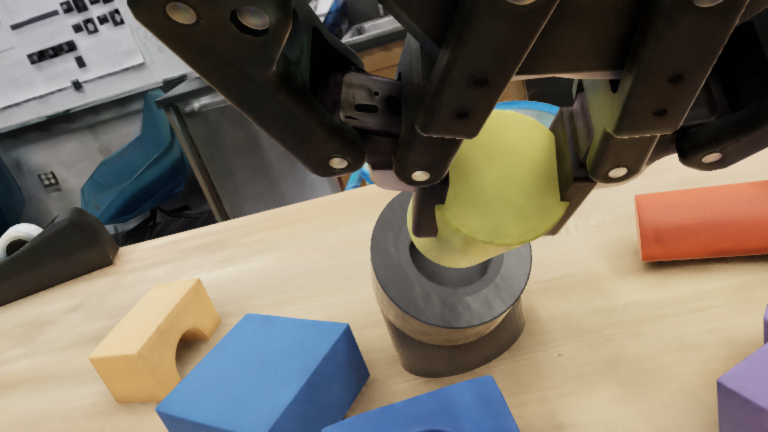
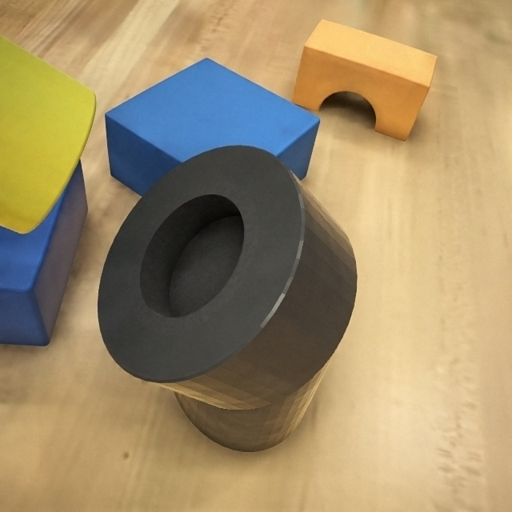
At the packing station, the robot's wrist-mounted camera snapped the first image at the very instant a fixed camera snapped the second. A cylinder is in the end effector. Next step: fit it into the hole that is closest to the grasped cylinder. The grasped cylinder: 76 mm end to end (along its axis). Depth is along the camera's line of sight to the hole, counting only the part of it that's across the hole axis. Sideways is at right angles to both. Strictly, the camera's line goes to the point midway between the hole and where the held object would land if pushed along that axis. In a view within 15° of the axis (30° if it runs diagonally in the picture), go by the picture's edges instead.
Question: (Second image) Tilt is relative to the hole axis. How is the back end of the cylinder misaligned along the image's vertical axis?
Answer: Tilted down
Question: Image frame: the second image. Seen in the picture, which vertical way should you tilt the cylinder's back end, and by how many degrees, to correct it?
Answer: Up, 8°
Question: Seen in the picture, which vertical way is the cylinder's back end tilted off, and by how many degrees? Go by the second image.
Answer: Down, 8°
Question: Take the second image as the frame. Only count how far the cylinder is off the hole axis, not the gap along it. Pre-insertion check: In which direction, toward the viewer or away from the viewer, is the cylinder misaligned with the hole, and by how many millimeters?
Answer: Away from the viewer, 7.4 mm
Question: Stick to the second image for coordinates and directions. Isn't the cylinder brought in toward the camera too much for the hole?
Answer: No
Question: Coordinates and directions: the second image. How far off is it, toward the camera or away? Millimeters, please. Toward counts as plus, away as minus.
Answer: -7.4 mm
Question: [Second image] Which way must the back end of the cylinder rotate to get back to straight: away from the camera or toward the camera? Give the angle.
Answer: Toward the camera, 13°
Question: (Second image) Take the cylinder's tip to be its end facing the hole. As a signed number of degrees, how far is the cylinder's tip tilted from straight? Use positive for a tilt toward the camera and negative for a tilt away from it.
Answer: +13°
